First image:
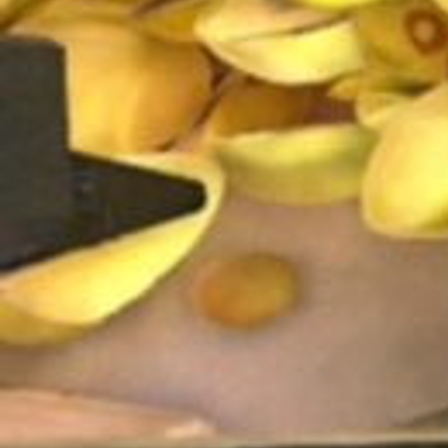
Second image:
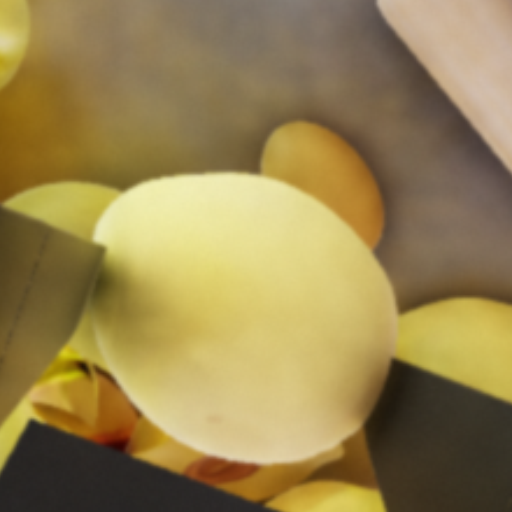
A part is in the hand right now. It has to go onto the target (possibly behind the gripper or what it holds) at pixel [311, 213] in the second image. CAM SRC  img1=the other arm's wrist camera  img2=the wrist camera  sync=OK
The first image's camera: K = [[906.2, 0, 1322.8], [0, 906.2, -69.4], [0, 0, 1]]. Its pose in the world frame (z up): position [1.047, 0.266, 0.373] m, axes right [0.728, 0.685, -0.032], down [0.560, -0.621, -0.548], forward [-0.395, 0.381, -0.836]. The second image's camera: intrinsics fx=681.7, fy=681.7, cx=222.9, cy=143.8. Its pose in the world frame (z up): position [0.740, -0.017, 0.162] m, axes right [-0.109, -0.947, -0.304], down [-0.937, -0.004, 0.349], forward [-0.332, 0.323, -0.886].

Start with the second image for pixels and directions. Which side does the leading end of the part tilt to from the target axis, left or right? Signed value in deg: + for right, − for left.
-12
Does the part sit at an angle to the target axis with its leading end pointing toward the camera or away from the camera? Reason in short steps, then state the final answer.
If it were straight, the part would be seen about 38° from end-on
It's seen about 46° from end-on
Its back end leans 46 - 38 = 8° away from the camera, so its leading end points toward the camera
=> toward
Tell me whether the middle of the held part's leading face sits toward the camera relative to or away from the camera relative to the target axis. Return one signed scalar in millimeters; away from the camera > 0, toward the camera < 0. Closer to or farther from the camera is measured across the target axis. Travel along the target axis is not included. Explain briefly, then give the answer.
The second image: leading end at [242, 302], target at [311, 213]
The first image: leading end at [142, 235], target at [219, 281]
Let g be the gap along the axis, d the offset away from the second image's camera, and s the offset to the right in the second image
s ≈ -5.5 mm
In the second image it looks 22.9 mm out along the axis: 0.48 g + 0.88 d + 0.03 s = 22.9
In the first image it looks 26.9 mm out along the axis: 0.78 g + 0.32 d + 0.54 s = 26.9
Solving: g = 35.5 mm, d = 6.9 mm
=> 6.9
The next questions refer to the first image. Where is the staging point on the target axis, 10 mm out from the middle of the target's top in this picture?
[192, 275]
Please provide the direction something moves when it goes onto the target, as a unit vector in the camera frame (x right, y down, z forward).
[0.03, 0.55, 0.84]
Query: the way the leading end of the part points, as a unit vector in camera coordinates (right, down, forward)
[0.27, 0.57, 0.77]
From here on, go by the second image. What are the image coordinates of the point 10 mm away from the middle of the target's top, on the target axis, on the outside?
[303, 231]
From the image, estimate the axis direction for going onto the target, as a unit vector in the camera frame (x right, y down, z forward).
[0.30, -0.35, 0.89]
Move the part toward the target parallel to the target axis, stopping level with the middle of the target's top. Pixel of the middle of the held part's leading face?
[281, 225]
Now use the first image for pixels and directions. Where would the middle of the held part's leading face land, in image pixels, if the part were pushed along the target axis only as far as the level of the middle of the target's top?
[240, 259]
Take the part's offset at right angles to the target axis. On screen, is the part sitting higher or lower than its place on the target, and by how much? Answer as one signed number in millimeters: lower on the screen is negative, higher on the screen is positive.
+8.9 mm
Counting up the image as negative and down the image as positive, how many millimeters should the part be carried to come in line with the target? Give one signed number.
+8.9 mm
